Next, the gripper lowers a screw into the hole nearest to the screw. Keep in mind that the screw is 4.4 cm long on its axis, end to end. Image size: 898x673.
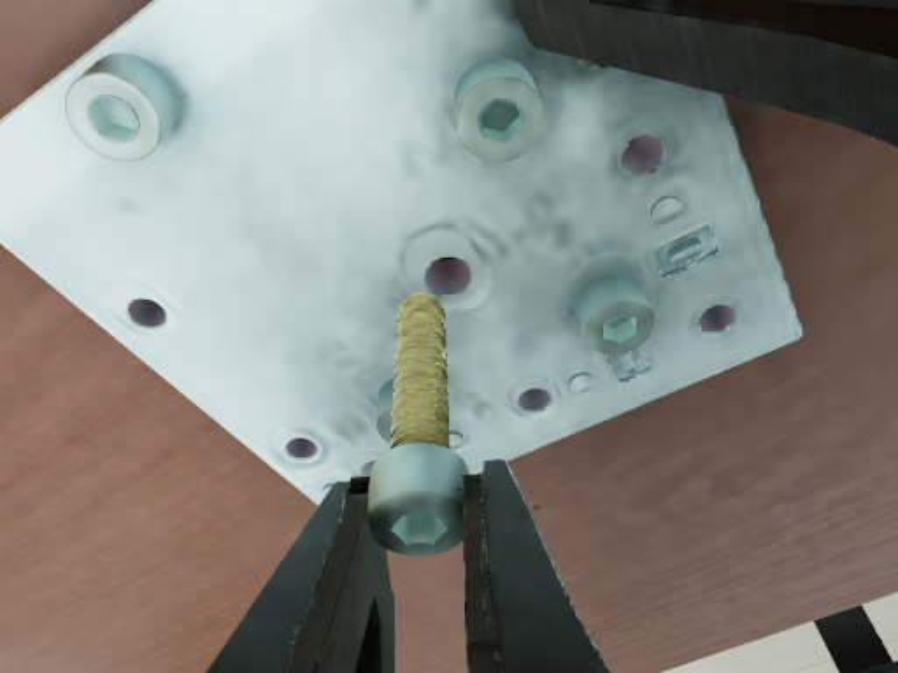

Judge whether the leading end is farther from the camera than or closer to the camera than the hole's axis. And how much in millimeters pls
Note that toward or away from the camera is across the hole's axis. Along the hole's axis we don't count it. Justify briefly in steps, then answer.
Leading end at [422, 306], hole at [448, 277]
Gap along the axis ≈ 9.5 mm
Pushed straight in, it lands at [421, 274]
Its miss has a component of 3.5 px closer to the camera
Scale that way ≈ 4.69 px/mm
Offset = 3.5 / 4.69 = 0.7 mm
So: Closer, 0.7 mm
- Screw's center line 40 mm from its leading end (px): [420, 503]
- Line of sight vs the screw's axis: 36°
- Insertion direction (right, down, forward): [-0.04, -0.63, 0.78]
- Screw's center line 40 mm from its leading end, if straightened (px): [425, 502]
